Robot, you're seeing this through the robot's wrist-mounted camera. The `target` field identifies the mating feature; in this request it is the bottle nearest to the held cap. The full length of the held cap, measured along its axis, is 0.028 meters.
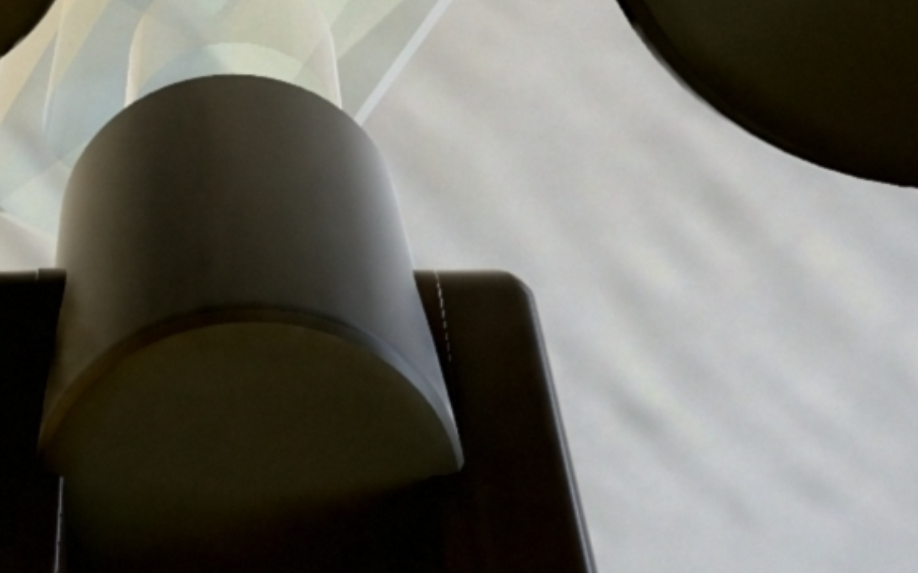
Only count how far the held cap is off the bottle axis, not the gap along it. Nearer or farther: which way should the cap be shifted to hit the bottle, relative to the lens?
Nearer
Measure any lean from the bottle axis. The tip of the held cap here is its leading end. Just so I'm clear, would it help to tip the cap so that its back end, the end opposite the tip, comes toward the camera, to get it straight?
No
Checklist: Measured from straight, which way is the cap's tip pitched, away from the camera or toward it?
The tip is pitched 2° away from the camera.
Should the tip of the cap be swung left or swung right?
It should be swung right.
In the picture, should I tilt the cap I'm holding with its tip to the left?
No
